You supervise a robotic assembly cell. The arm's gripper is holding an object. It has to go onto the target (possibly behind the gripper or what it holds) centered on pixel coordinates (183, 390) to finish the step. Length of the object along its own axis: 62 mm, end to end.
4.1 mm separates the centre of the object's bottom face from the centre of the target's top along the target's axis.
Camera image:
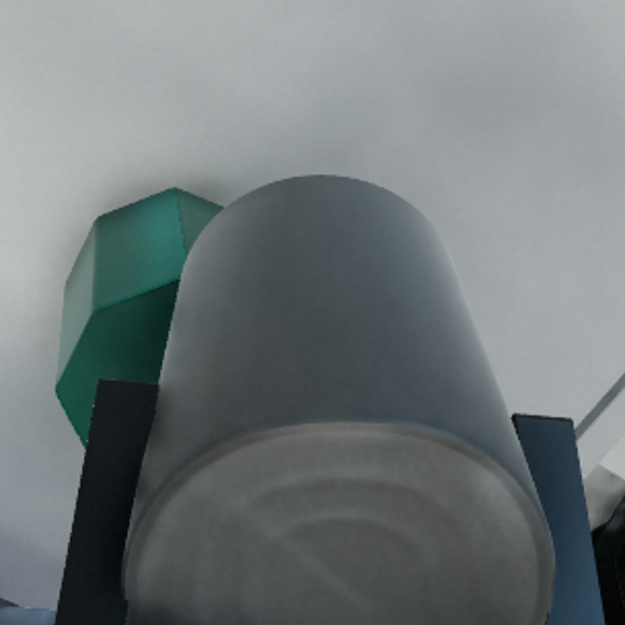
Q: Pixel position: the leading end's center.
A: [318, 302]
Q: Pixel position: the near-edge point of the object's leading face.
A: [291, 174]
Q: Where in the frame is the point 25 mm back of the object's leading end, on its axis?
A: [324, 393]
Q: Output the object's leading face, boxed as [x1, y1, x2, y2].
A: [180, 172, 457, 417]
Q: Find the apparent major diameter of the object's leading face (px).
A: 279
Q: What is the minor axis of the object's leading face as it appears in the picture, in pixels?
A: 244
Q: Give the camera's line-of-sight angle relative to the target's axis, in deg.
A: 31
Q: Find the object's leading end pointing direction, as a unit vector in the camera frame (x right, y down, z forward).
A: [0.00, -0.43, 0.90]
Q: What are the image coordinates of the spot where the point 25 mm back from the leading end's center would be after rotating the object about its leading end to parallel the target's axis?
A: [352, 386]
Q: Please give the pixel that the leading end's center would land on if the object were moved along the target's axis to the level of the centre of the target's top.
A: [313, 290]
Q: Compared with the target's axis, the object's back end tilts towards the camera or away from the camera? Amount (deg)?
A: 0°
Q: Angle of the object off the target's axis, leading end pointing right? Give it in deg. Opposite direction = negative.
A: 9
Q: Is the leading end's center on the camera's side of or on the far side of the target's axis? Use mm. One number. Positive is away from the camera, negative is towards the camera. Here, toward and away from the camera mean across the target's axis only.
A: -11.8
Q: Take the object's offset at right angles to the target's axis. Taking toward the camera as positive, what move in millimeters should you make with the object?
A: -11.8 mm
